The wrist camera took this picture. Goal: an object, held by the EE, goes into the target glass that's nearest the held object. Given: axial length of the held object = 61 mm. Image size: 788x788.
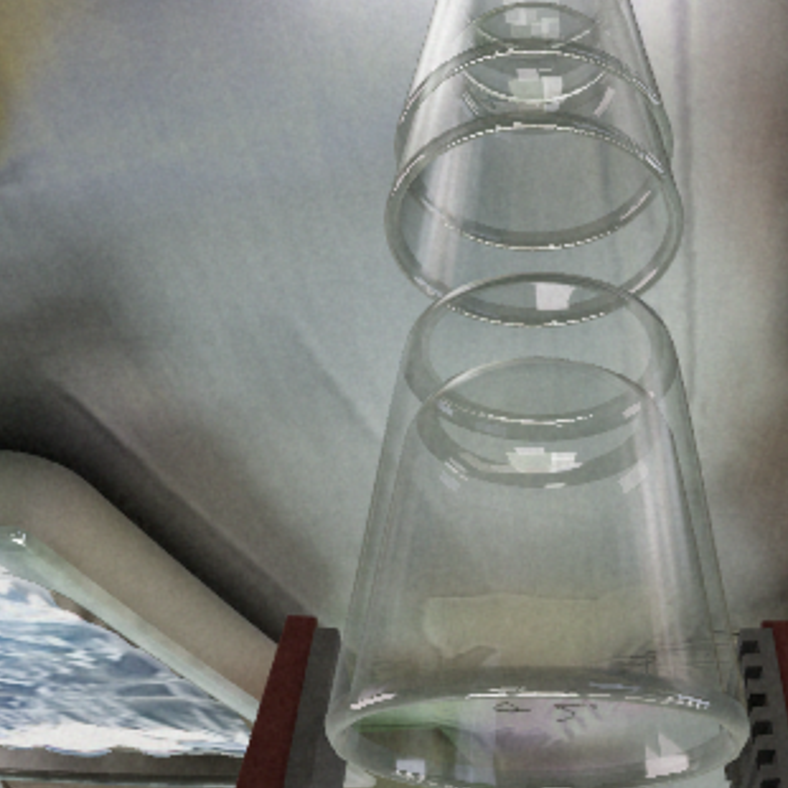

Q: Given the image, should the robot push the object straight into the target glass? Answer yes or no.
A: No. Shift the object 0.007 m farther from the camera. Then guide it straight in.
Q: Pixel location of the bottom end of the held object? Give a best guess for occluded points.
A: [539, 353]
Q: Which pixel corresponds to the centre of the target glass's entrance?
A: [534, 236]
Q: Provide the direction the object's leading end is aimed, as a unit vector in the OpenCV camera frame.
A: [0.01, -0.82, 0.57]
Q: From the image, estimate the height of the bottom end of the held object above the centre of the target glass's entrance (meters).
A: 0.031 m
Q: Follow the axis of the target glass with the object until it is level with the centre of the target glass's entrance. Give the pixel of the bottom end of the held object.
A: [538, 207]
